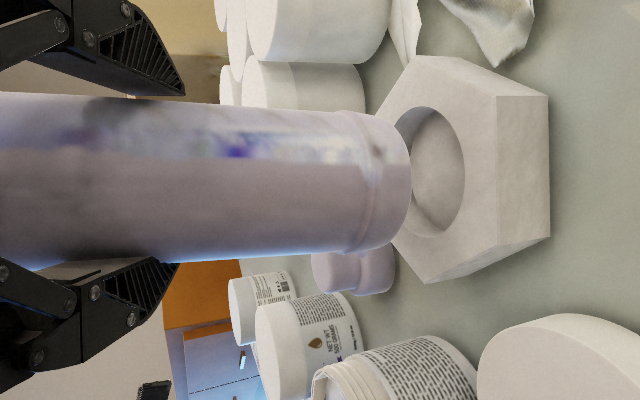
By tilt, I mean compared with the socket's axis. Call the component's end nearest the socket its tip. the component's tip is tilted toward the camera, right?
no

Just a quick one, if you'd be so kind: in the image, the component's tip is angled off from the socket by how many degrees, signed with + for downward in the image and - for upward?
+5°

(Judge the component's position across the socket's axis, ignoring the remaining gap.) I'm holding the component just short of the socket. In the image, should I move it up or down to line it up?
up

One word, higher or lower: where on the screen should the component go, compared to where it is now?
higher

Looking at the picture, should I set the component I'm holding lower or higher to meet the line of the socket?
higher
